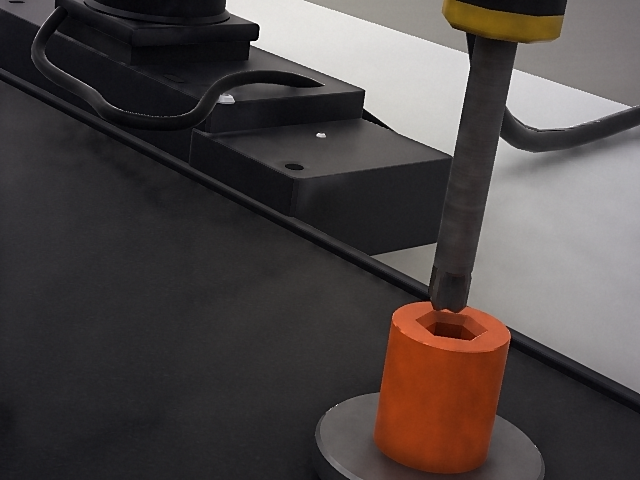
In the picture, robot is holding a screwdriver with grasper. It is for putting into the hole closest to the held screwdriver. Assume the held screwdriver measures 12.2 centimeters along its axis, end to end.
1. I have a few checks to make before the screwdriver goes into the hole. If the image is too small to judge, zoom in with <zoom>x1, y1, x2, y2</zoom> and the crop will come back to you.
<zoom>330, 200, 530, 400</zoom>
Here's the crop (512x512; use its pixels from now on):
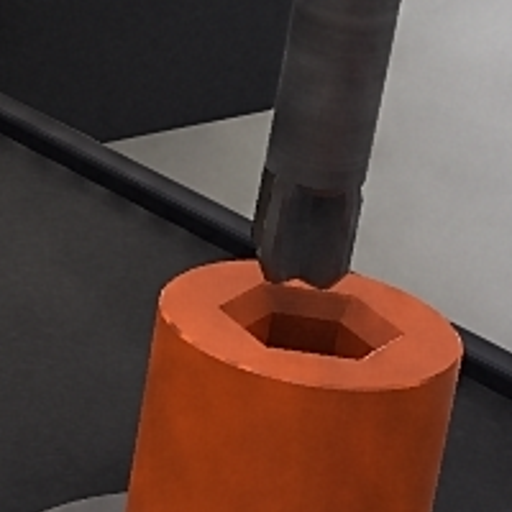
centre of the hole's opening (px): [311, 320]
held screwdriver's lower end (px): [294, 275]
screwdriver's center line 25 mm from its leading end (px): [345, 11]
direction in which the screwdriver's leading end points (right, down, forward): [-0.15, 0.93, 0.33]
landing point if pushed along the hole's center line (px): [283, 341]
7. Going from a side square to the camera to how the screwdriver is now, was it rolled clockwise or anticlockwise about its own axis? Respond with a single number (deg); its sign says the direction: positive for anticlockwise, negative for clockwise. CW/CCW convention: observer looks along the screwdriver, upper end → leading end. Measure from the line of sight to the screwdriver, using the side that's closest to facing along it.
11
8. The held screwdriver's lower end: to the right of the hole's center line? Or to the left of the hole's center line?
left
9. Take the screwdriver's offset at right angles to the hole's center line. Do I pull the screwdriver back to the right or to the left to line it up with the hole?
right
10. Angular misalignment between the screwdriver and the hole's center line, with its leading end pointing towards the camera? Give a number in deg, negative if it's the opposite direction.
1
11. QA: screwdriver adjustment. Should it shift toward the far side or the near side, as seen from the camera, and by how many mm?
Far side, 6 mm
